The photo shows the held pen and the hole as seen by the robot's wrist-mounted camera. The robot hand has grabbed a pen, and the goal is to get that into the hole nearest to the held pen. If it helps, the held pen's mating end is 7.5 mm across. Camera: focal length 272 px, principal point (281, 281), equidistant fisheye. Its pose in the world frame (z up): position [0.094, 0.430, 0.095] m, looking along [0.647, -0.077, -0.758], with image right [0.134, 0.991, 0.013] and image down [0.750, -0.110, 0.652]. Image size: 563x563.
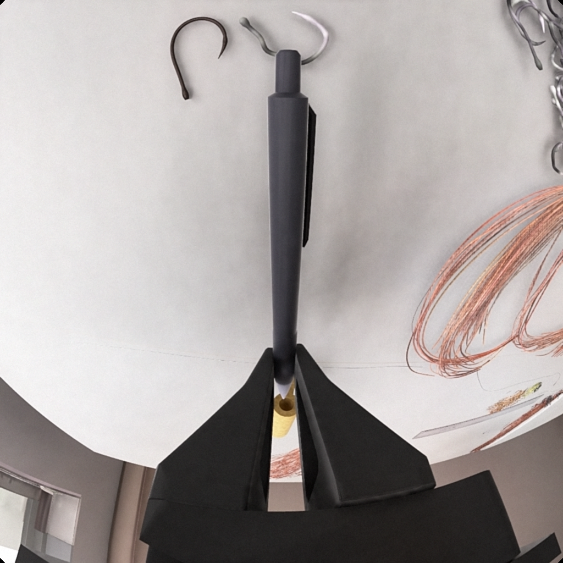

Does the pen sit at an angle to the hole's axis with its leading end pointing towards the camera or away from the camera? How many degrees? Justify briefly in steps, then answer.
If it were straight, the pen would be seen about 26° from end-on
It's seen about 24° from end-on
Its rear end leans 26 - 24 = 2° towards the camera, so its leading end points away from the camera
So: away, 2 degrees

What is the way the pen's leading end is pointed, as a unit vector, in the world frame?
[0.99, -0.14, -0.02]

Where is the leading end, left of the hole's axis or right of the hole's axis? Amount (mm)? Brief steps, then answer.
Leading end at (283, 398), hole at (286, 404)
Gap along the axis ≈ 8.9 mm
Pushed straight in, it lands at (281, 405)
Its miss has a component of 4.6 px left
Scale that way ≈ 1.8 px/mm
Offset = 4.6 / 1.8 = 2.6 mm
So: left, 2.6 mm

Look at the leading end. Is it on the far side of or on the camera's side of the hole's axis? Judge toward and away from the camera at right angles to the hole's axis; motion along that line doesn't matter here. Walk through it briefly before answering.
Leading end at (283, 398), hole at (286, 404)
Gap along the axis ≈ 8.9 mm
Pushed straight in, it lands at (281, 405)
Its miss has a component of 2.1 px towards the camera
Scale that way ≈ 1.6 px/mm
Offset = 2.1 / 1.6 = 1.3 mm
So: camera's side

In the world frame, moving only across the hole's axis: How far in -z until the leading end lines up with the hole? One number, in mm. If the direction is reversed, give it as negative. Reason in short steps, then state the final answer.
Move right ≈ 2.6 mm, along [0.25, 0.92, 0.31]
Move away from the camera ≈ 1.3 mm, along [0.08, 0.30, -0.95]
z: 2.6 × 0.31 + 1.3 × -0.95 = -0.4 mm
So: +0.4

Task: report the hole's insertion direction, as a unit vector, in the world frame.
[0.97, -0.26, 0.00]

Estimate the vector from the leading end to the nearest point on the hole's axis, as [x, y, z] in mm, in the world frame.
[0.7, 2.8, -0.5]

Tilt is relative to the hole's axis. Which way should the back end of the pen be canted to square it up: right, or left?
It should be canted right.

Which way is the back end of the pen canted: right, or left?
It's canted left.
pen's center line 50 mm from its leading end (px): (285, 345)
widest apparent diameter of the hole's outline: 15 px
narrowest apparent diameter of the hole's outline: 13 px
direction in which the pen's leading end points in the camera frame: [-0.01, 0.75, 0.67]
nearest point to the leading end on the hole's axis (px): (288, 397)
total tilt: 7 degrees
